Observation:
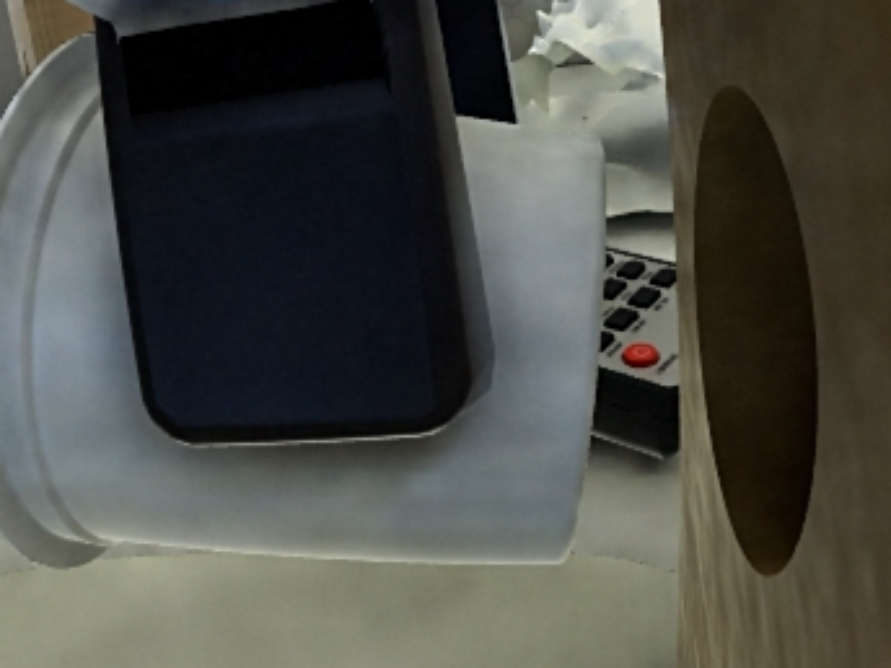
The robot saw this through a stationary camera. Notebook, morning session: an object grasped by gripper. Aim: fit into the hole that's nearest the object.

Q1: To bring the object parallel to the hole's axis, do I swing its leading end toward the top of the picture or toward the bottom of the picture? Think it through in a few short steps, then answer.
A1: Leading end at (585, 351)
30 mm back along its center line: (247, 319)
If it were straight, that would be at (245, 372)
The difference has a component of 52.3 px toward the top of the picture
At about 11.11 px/mm, that's 52.3 / 11.11 = 4.7 mm
Its rear end leans asin(4.7 / 30) = 9° that way, so its leading end points toward the bottom of the picture
Final answer: up
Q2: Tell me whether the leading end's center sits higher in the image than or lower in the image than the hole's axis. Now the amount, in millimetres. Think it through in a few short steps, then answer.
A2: Leading end at (585, 351), hole at (742, 331)
Gap along the axis ≈ 13.9 mm
Pushed straight in, it lands at (742, 336)
Its miss has a component of 4.7 px toward the bottom of the picture
Scale that way ≈ 11.46 px/mm
Offset = 4.7 / 11.46 = 0.4 mm
Final answer: 0.4 mm lower
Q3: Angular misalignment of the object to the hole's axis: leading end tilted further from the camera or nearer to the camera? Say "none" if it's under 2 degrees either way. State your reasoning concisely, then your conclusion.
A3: If it were straight, the object would be seen about 86° from end-on
It's seen about 87° from end-on
Its rear end leans 87 - 86 = 1° further from the camera, so its leading end points nearer to the camera
Final answer: none
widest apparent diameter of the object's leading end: 429 px
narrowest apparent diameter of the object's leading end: 26 px
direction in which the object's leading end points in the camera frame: [0.99, 0.07, -0.14]
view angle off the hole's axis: 77 degrees
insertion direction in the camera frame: [0.99, -0.08, -0.10]
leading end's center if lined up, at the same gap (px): (585, 346)
